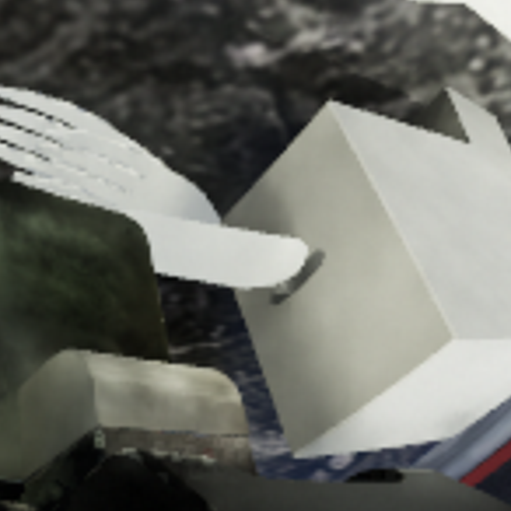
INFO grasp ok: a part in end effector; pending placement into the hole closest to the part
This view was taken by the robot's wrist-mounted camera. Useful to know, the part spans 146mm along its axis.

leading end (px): (295, 268)
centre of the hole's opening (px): (296, 279)
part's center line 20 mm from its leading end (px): (194, 253)
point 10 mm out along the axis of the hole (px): (249, 274)
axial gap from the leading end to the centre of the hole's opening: 2.8 mm
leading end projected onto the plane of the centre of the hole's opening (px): (308, 269)

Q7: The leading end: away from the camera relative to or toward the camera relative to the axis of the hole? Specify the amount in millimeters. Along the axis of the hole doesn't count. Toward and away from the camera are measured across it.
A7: toward, 2.3 mm

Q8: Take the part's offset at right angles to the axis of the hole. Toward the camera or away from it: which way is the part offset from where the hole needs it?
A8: Toward
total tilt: 1°
